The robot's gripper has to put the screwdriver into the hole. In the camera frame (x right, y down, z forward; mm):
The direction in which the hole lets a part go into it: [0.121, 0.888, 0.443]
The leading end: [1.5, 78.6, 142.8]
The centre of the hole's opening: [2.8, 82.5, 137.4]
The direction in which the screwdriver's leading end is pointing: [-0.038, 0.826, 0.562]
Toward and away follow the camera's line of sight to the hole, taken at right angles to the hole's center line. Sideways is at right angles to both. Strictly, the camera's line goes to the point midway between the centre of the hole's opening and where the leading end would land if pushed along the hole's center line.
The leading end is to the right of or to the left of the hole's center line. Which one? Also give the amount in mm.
Left, 0.1 mm

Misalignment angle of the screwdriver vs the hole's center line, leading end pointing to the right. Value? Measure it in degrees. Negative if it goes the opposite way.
-8

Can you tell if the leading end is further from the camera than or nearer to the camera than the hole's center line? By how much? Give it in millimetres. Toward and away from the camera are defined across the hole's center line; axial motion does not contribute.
Further, 6.7 mm

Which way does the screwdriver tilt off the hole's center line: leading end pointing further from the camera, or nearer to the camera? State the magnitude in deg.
Further, 9°
